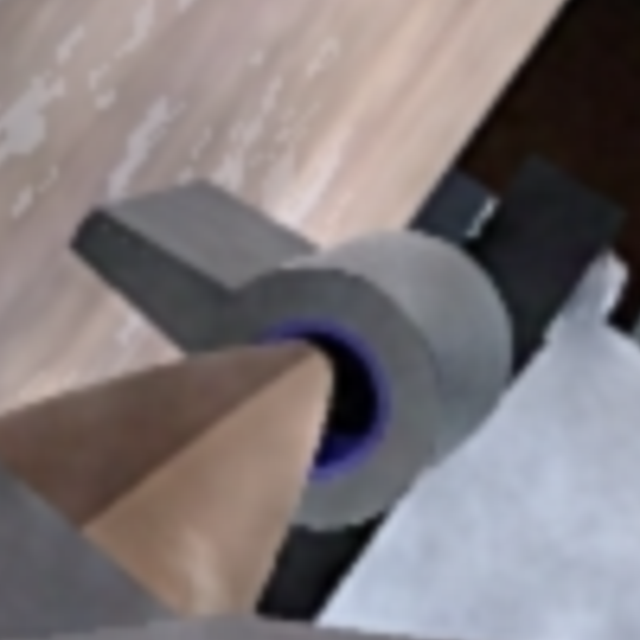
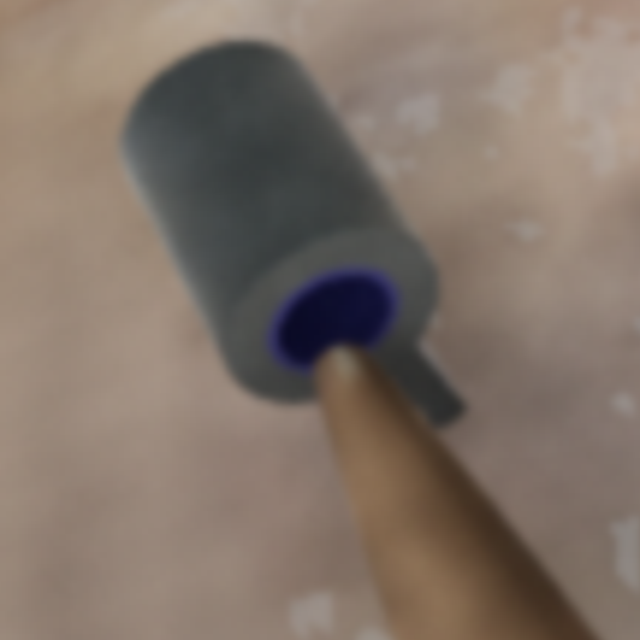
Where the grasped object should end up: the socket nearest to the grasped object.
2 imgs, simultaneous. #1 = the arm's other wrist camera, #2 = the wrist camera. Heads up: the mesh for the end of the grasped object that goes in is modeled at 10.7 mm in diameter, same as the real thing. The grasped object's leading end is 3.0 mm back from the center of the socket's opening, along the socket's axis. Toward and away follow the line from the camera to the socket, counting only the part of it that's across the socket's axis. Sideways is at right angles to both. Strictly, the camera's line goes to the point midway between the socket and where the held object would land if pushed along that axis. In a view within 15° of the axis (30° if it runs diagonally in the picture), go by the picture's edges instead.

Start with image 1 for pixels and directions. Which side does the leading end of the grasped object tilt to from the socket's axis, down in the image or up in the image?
Up
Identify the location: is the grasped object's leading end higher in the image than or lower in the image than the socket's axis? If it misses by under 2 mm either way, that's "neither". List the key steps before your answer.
Leading end at [299, 373], socket at [309, 399]
Gap along the axis ≈ 3.0 mm
Pushed straight in, it lands at [308, 369]
Its miss has a component of 27.3 px up in the image
Scale that way ≈ 11.13 px/mm
Offset = 27.3 / 11.13 = 2.5 mm
=> Higher
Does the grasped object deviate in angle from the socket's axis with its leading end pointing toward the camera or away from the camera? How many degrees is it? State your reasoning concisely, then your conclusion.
Leading end at [299, 373]
50 mm back along its center line: [160, 496]
If it were straight, that would be at [123, 473]
The difference has a component of 19.8 px toward the camera
At about 13.14 px/mm, that's 19.8 / 13.14 = 1.5 mm
Its tail end leans asin(1.5 / 50) = 2° that way, so its leading end points away from the camera
=> Away, 2°
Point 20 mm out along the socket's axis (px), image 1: [250, 436]
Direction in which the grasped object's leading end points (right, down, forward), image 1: [0.16, 0.00, 0.99]
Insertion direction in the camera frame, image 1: [0.22, 0.03, 0.98]
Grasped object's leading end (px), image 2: [337, 360]
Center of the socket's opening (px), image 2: [334, 321]
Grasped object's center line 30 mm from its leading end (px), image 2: [447, 564]
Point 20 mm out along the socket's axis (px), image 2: [411, 454]
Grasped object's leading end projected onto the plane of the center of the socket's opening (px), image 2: [326, 341]
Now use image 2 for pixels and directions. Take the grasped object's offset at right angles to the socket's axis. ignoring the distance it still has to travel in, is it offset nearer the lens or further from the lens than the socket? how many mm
further from the lens, 2.2 mm
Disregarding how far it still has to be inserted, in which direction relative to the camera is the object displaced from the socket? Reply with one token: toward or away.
away
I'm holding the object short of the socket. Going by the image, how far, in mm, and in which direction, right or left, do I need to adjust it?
1.7 mm, right
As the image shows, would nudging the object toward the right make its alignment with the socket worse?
No
